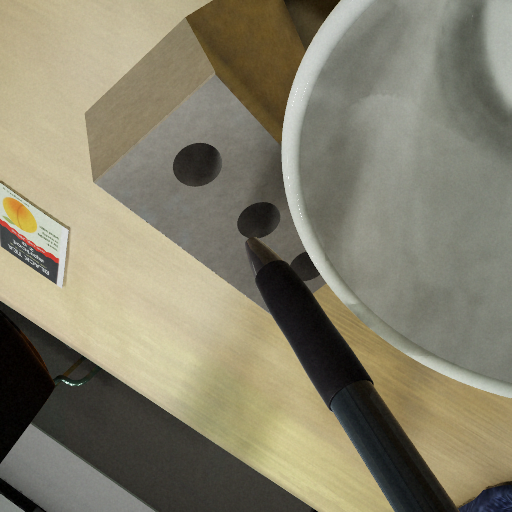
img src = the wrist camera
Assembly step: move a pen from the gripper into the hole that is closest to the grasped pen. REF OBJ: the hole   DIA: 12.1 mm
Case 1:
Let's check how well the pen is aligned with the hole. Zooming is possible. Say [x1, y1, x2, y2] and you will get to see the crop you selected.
[150, 170, 330, 350]
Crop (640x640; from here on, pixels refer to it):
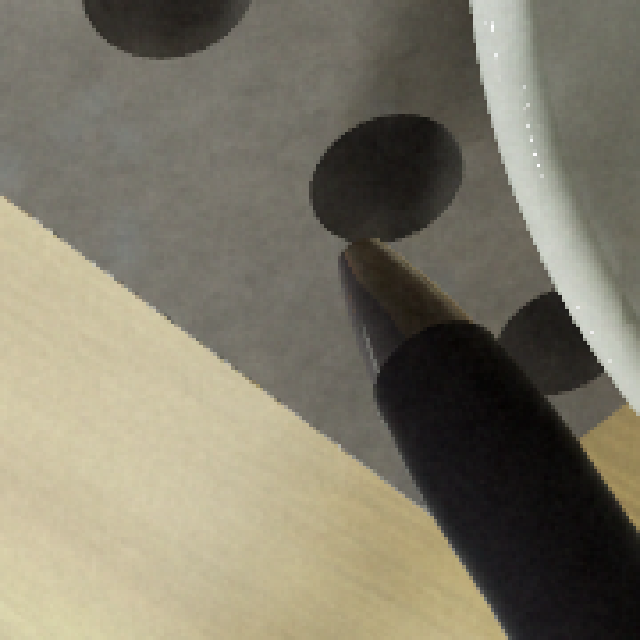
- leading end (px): [360, 256]
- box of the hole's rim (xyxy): [310, 113, 463, 244]

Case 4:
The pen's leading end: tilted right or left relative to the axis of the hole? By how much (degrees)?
6.5 degrees left

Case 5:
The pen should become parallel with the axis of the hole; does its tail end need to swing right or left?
left

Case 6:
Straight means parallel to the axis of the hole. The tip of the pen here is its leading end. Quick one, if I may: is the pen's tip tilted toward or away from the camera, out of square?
Toward

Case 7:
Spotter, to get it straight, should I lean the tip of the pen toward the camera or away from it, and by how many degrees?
Away from the camera, 3.4°
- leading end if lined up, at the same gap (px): [399, 206]
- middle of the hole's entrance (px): [387, 180]

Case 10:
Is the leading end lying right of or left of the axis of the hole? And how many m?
0.0042 m left

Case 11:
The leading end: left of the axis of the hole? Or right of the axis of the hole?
left
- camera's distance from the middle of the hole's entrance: 15.6 cm

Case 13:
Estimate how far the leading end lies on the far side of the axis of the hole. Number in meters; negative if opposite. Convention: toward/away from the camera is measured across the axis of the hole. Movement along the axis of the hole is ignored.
0.0029
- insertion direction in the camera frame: [-0.27, -0.63, 0.73]
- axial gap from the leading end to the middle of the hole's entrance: 0.0033 m
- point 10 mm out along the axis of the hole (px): [425, 261]
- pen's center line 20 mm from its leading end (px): [472, 430]
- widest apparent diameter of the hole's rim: 160 px
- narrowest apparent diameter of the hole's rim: 122 px
